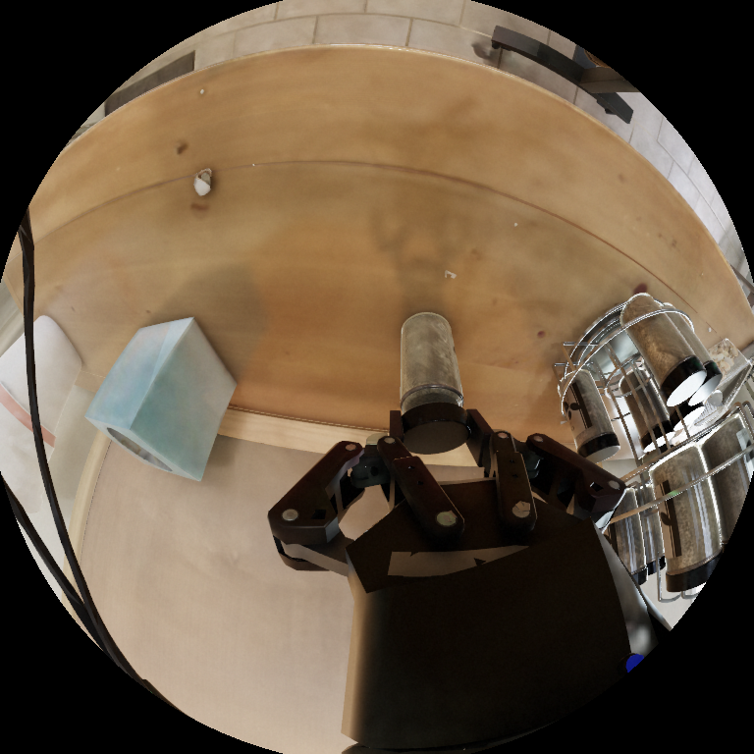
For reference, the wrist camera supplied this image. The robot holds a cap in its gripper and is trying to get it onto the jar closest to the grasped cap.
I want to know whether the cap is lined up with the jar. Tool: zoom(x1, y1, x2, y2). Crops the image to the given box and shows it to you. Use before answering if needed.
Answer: zoom(380, 360, 500, 480)
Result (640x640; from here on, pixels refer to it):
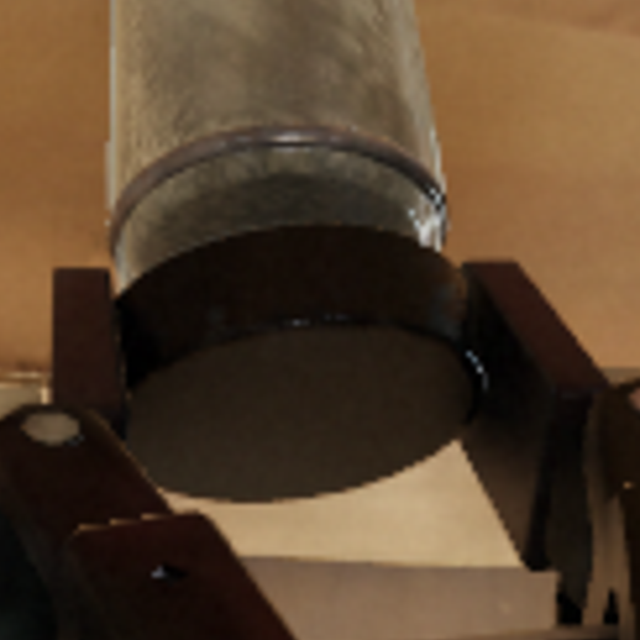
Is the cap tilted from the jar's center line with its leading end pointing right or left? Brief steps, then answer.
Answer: Leading end at (283, 331)
10 mm back along its center line: (293, 406)
If it were straight, that would be at (287, 406)
The difference has a component of 6.1 px right
At about 8.74 px/mm, that's 6.1 / 8.74 = 0.7 mm
Its tail end leans asin(0.7 / 10) = 4° that way, so its leading end points left
Final answer: Left
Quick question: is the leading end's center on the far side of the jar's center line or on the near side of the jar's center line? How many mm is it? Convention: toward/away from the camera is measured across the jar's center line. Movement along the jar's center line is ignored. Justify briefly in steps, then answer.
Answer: Leading end at (283, 331), jar at (283, 319)
Gap along the axis ≈ 3.5 mm
Pushed straight on, it lands at (282, 306)
Its miss has a component of 12.7 px to the near side
Scale that way ≈ 4.29 px/mm
Offset = 12.7 / 4.29 = 3.0 mm
Final answer: Near side, 3.0 mm
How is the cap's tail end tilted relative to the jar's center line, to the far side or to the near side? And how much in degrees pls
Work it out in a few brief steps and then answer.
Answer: Leading end at (283, 331)
10 mm back along its center line: (293, 406)
If it were straight, that would be at (287, 406)
The difference has a component of 0.1 px to the near side
At about 4.0 px/mm, that's 0.1 / 4.0 = 0.0 mm
Its tail end leans asin(0.0 / 10) = 0° that way
Final answer: 0°
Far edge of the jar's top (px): (287, 396)
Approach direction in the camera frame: [0.07, -0.76, 0.64]
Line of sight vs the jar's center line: 59°
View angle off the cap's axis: 60°
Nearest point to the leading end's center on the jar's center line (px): (285, 344)
